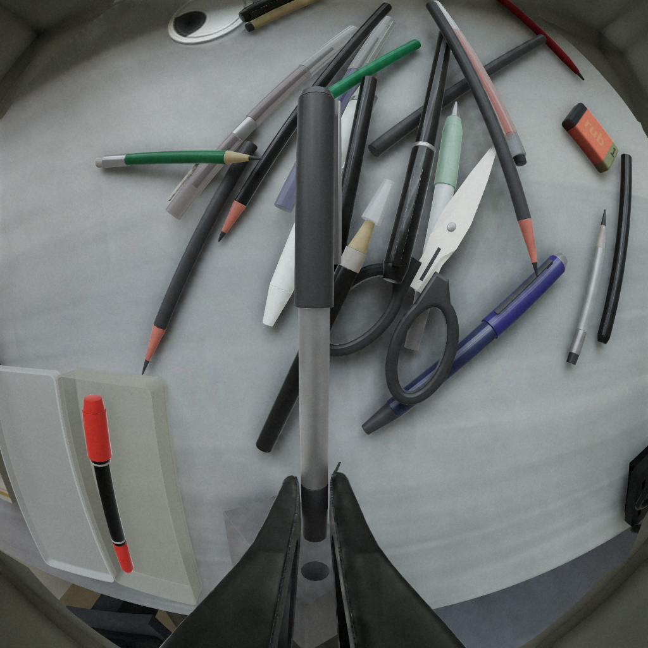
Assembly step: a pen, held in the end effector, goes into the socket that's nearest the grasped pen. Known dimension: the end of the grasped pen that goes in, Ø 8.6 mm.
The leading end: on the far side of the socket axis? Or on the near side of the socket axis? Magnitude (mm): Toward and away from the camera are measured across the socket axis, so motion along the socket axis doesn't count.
4 mm to the near side
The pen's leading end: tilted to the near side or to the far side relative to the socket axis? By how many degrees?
3 degrees to the far side
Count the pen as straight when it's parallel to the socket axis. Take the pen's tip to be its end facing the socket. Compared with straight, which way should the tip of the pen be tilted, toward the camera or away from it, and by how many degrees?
Toward the camera, 3°
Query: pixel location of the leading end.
(315, 534)
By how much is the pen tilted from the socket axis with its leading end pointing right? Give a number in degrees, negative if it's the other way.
1
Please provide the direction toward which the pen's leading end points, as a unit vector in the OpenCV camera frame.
[-0.01, 0.99, 0.15]
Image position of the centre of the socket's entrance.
(315, 570)
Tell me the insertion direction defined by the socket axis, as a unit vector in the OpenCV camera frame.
[-0.02, 1.00, 0.09]
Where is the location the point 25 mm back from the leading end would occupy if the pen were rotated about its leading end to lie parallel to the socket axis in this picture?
(315, 476)
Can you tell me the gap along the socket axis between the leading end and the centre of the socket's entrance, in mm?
25
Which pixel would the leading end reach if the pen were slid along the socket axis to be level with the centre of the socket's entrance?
(314, 577)
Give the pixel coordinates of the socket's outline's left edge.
(300, 570)
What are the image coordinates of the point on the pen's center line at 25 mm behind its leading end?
(314, 479)
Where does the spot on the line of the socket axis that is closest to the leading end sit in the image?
(315, 527)
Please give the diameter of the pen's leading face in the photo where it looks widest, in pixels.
24
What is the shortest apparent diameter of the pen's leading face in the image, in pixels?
16
